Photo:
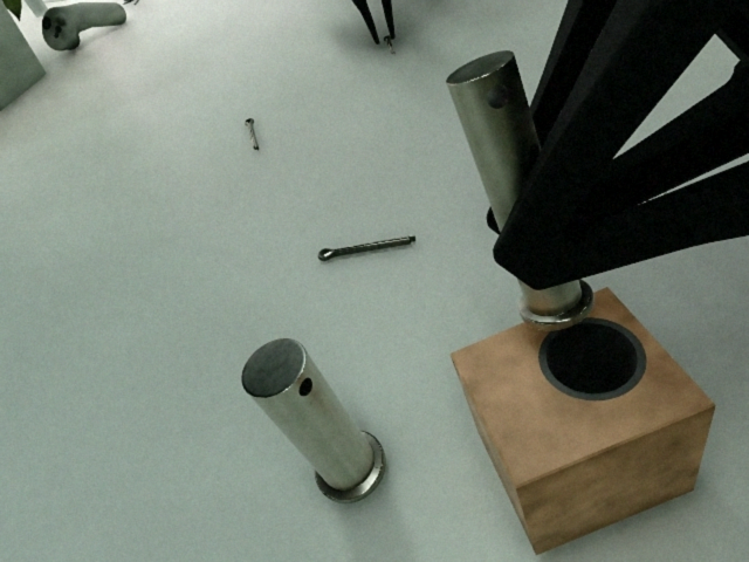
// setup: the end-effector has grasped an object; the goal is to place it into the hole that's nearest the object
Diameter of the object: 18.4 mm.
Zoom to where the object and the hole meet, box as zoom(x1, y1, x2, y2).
zoom(289, 40, 749, 500)
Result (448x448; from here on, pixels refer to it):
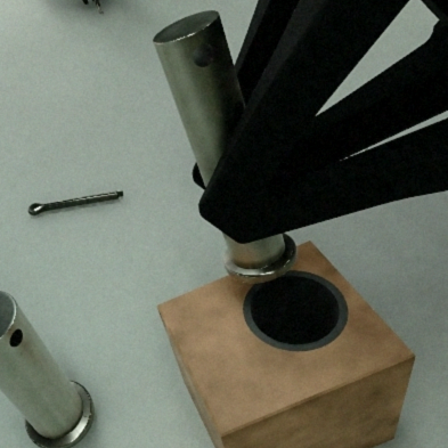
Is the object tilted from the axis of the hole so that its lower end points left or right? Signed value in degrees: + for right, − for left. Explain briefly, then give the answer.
Lower end at (260, 259)
50 mm back along its center line: (203, 85)
If it were straight, that would be at (242, 93)
The difference has a component of 39.6 px left
At about 5.18 px/mm, that's 39.6 / 5.18 = 7.6 mm
Its top leans asin(7.6 / 50) = 9° that way, so its lower end points right
So: 9
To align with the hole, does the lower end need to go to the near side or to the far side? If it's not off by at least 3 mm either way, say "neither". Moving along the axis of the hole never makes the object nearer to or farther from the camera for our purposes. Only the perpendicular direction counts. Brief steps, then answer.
Lower end at (260, 259), hole at (293, 308)
Gap along the axis ≈ 12.6 mm
Pushed straight in, it lands at (263, 288)
Its miss has a component of 20.9 px to the far side
Scale that way ≈ 3.04 px/mm
Offset = 20.9 / 3.04 = 6.9 mm
So: Near side
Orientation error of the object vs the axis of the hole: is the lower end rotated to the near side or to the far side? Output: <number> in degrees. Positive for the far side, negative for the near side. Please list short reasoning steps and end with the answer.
If it were straight, the object would be seen about 40° from end-on
It's seen about 49° from end-on
Its top leans 49 - 40 = 9° to the far side, so its lower end points to the near side
So: -9
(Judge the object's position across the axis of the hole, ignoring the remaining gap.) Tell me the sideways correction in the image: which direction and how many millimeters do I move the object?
Right, 7.2 mm
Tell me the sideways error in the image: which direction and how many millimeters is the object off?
Left, 7.2 mm
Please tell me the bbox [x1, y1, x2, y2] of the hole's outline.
[250, 276, 339, 344]
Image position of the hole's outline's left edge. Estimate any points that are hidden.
(250, 309)
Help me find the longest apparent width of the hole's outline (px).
89 px
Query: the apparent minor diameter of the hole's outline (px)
68 px
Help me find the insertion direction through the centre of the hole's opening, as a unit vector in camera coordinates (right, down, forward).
[0.31, 0.67, 0.67]
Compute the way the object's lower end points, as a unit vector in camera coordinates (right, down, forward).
[0.41, 0.76, 0.51]
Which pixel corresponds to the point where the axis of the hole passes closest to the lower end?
(292, 279)
